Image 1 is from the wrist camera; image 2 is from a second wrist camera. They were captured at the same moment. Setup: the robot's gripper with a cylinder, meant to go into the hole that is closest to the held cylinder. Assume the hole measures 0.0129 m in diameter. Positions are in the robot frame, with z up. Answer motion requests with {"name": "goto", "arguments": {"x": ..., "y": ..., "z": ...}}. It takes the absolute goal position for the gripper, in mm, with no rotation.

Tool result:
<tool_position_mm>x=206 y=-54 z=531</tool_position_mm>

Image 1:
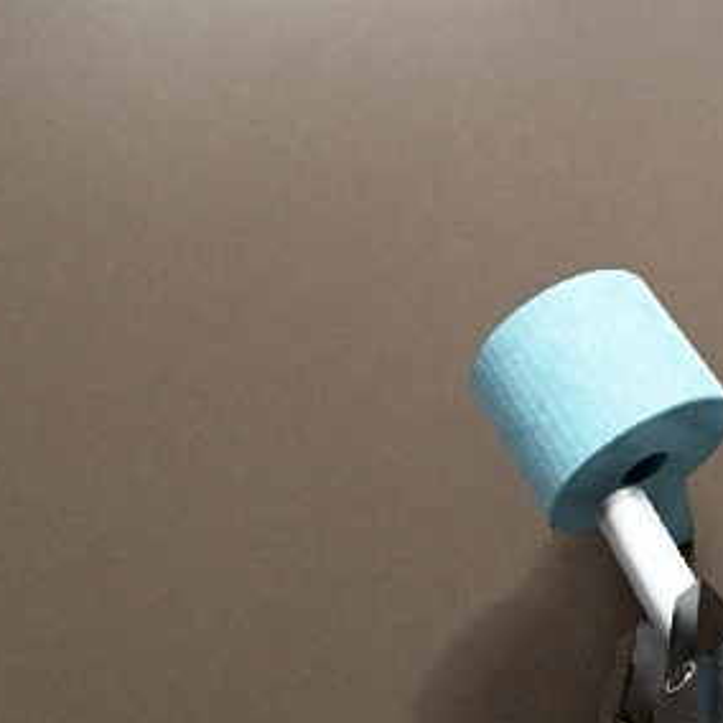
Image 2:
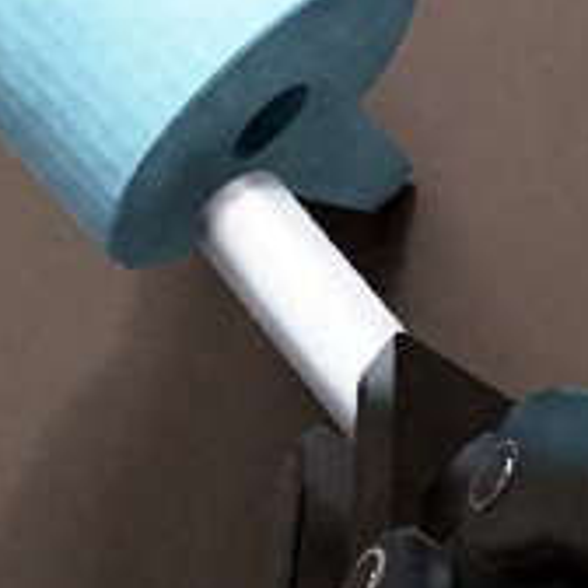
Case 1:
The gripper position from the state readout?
x=206 y=-54 z=531
